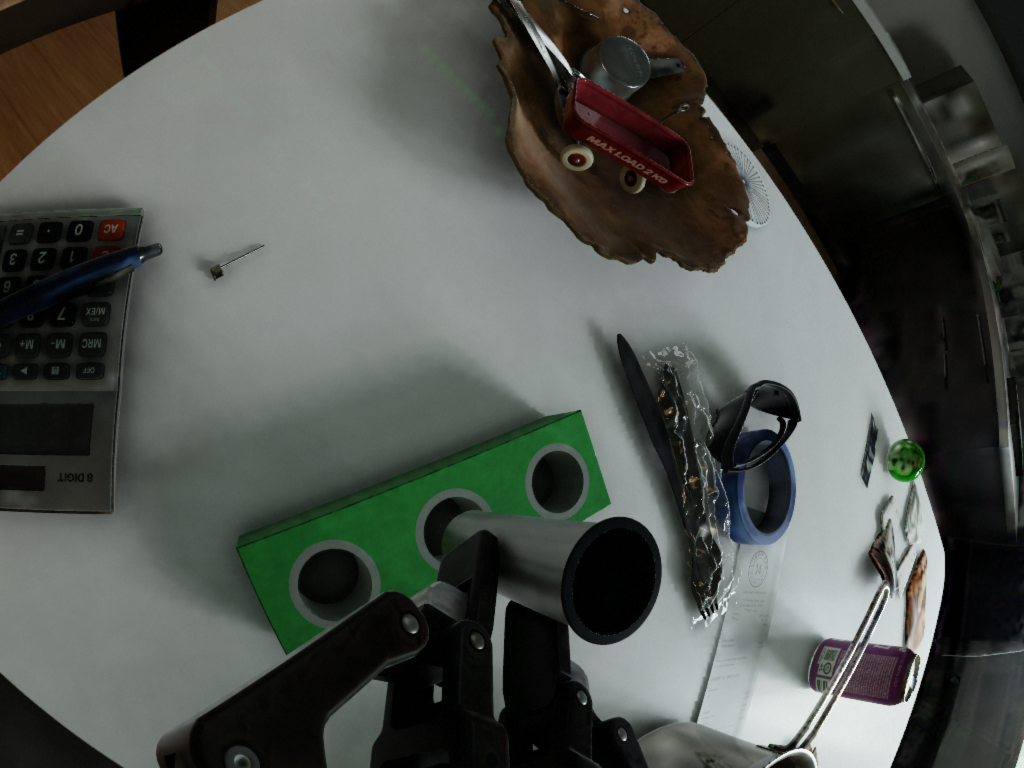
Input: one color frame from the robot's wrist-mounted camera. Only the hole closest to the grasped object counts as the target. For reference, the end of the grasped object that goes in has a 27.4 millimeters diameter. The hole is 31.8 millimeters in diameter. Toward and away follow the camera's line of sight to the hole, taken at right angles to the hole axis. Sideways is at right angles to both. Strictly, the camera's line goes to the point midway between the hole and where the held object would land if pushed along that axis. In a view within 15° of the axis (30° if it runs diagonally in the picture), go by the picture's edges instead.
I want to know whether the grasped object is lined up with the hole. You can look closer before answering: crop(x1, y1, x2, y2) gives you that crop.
crop(250, 340, 650, 740)
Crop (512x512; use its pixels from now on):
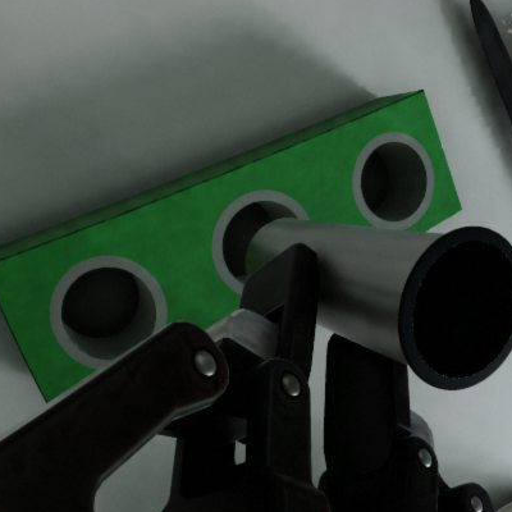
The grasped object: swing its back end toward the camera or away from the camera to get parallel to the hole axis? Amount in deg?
0°
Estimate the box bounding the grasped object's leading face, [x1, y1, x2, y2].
[244, 217, 324, 303]
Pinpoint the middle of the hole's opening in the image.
[265, 245]
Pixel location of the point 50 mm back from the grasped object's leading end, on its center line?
[377, 287]
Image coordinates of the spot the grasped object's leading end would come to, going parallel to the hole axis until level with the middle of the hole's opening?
[247, 248]
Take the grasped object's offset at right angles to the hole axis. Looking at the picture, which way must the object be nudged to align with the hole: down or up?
Up
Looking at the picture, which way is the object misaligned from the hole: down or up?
Down
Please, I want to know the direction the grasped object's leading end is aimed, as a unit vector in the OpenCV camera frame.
[-0.50, 0.16, 0.85]
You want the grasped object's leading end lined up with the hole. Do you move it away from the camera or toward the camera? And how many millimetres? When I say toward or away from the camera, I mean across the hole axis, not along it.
Away, 6.1 mm
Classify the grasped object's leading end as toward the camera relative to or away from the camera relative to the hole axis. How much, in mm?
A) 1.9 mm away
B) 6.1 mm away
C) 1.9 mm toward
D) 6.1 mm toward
D
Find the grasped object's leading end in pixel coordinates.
[285, 261]
